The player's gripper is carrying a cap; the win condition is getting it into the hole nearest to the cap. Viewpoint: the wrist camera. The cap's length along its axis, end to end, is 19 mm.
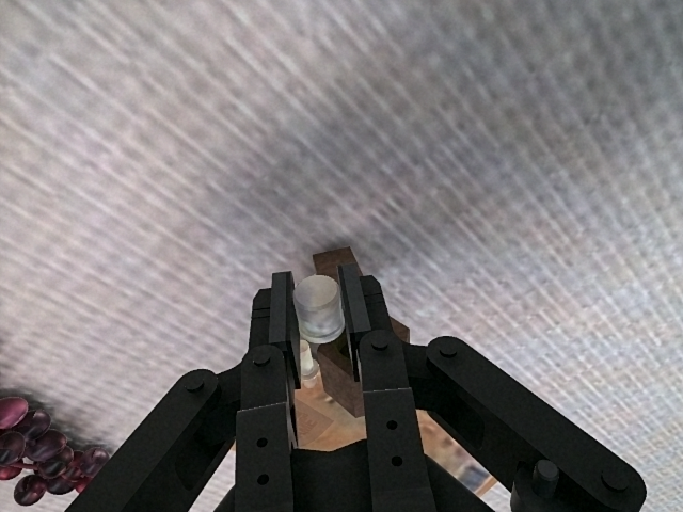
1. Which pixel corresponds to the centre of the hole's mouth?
(363, 338)
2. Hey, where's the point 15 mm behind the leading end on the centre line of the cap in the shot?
(317, 297)
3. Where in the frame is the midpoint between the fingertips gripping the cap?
(318, 299)
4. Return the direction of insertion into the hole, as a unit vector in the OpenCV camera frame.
[0.10, 0.78, 0.61]
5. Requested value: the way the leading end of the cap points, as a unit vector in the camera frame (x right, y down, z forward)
[0.08, 0.73, 0.68]
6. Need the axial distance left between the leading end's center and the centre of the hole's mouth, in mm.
11.3 mm
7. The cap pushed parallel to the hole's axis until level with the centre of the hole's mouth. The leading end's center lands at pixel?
(325, 345)
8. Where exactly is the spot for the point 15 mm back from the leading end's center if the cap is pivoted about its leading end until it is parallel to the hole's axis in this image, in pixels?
(316, 294)
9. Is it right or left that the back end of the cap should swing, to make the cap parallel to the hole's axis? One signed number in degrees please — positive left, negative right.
1
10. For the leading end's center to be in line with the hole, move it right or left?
right
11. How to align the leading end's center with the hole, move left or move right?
right
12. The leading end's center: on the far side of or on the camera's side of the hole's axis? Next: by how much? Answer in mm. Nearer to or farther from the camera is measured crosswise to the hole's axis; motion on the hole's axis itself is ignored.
camera's side, 0.6 mm
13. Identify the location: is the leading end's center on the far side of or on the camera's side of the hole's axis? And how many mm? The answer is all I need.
camera's side, 0.6 mm
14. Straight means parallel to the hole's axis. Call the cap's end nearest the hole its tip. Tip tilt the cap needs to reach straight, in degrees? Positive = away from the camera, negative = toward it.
-5°
